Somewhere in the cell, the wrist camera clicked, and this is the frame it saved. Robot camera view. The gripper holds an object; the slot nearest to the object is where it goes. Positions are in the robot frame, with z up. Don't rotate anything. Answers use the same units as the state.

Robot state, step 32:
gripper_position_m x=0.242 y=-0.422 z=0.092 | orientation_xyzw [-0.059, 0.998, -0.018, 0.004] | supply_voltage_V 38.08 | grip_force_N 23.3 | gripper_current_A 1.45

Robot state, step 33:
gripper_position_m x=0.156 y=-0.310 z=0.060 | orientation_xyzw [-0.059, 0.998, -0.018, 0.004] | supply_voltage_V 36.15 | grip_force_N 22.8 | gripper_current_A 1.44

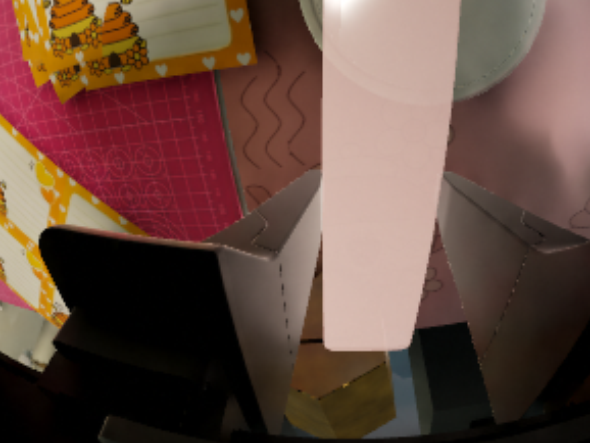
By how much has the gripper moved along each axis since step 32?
x=-0.086 y=0.112 z=-0.032
